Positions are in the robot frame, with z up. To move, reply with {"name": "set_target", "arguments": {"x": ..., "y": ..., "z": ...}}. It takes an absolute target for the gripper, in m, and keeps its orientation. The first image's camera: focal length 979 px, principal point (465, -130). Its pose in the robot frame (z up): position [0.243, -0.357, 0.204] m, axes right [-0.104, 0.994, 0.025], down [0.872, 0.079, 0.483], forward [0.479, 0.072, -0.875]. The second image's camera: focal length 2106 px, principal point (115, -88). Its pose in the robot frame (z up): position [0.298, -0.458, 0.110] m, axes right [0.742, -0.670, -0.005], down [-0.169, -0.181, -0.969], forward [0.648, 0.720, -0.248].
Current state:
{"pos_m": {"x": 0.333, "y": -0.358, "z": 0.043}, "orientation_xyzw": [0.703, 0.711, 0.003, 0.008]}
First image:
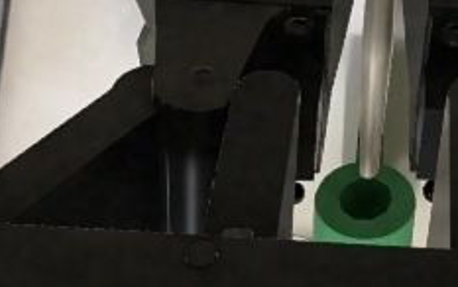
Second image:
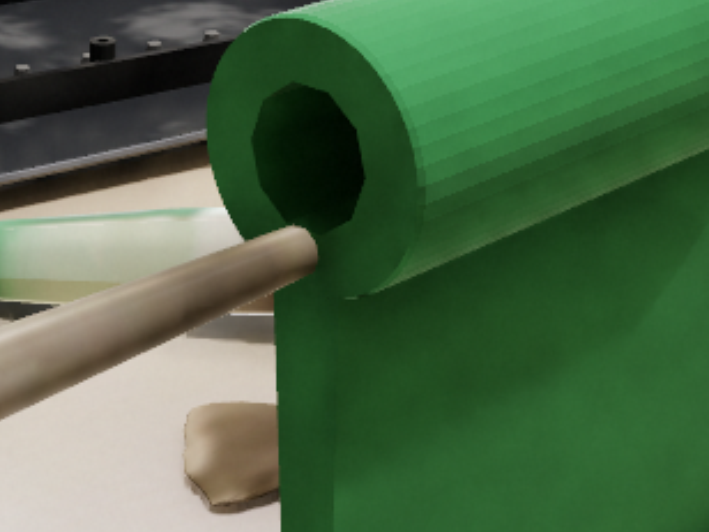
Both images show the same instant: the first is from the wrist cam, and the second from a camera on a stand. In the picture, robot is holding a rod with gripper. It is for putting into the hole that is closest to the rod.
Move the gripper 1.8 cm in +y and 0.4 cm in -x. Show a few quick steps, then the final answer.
Now at {"x": 0.333, "y": -0.358, "z": 0.043}
Move by {"x": -0.004, "y": 0.018, "z": 0.000}
x: 0.333 - 0.004 = 0.329
y: -0.358 + 0.018 = -0.340
z: 0.043 + 0.000 = 0.043
Final answer: {"name": "set_target", "arguments": {"x": 0.329, "y": -0.340, "z": 0.043}}
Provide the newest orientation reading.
[0.703, 0.711, 0.003, 0.008]
